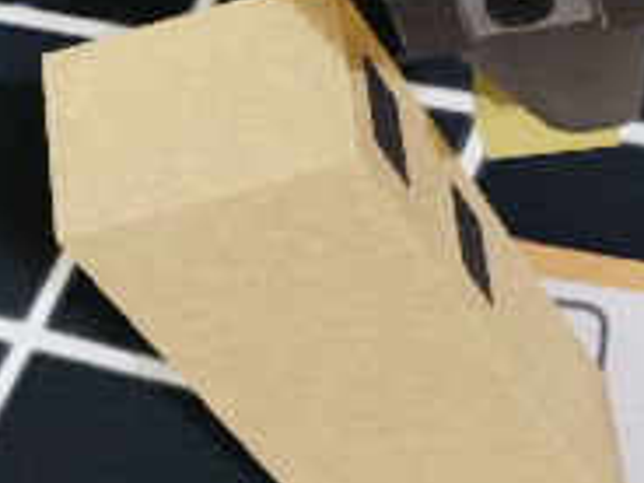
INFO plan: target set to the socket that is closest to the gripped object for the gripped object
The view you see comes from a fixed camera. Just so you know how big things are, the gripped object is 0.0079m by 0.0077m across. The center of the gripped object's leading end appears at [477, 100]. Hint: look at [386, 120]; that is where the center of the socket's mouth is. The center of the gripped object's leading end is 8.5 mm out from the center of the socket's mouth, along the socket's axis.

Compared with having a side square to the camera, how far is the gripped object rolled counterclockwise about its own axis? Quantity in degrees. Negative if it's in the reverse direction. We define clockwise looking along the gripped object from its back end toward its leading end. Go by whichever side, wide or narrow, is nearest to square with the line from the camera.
-32

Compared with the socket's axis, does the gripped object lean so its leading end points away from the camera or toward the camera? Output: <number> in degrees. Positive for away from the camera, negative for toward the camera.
-3

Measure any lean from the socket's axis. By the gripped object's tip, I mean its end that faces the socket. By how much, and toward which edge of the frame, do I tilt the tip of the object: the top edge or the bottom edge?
8° toward the bottom edge
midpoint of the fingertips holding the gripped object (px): [599, 106]
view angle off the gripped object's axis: 82°
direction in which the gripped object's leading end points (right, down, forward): [-0.93, 0.13, 0.35]
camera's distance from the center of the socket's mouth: 29.5 cm
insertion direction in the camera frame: [-0.88, 0.27, 0.38]
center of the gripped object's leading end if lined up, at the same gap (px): [477, 96]
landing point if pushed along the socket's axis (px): [386, 124]
